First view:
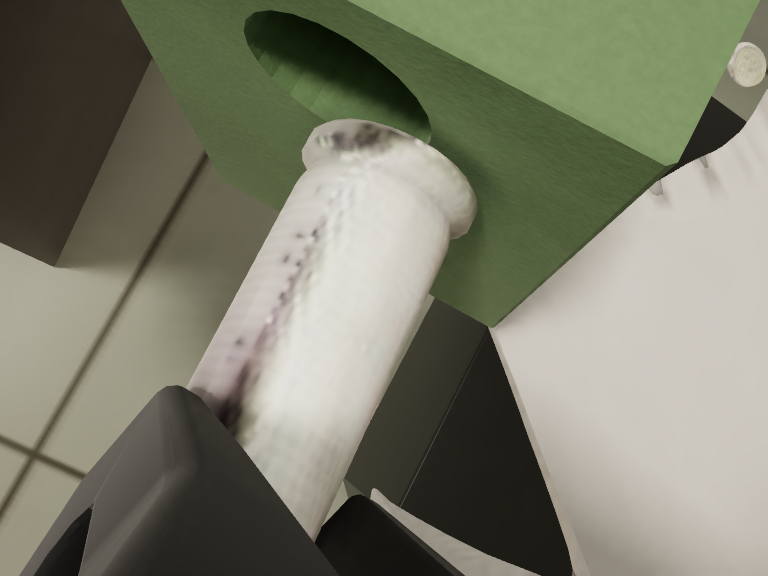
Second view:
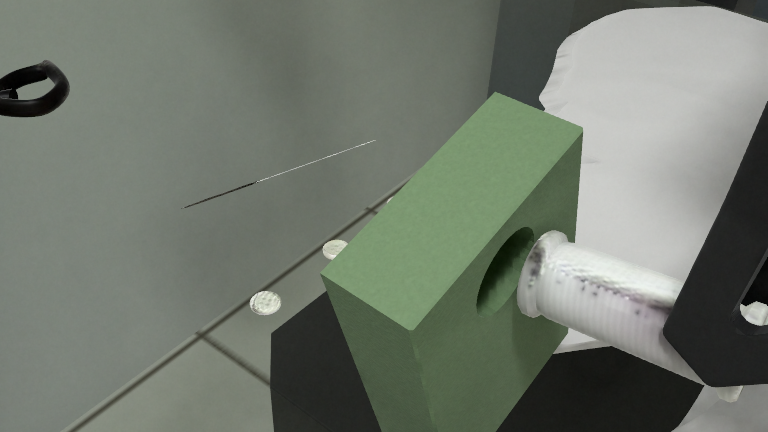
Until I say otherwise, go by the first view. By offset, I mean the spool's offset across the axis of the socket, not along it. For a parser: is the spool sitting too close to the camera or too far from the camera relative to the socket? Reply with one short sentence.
It is too far from the camera.
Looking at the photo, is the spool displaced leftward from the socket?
No
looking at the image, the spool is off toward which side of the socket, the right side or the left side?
the right side
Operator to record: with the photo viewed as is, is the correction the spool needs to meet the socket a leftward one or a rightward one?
Leftward
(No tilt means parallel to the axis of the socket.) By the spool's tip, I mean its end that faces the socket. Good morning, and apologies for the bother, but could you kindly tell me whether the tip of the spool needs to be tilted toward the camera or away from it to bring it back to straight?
Toward
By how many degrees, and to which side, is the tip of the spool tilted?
4° to the left
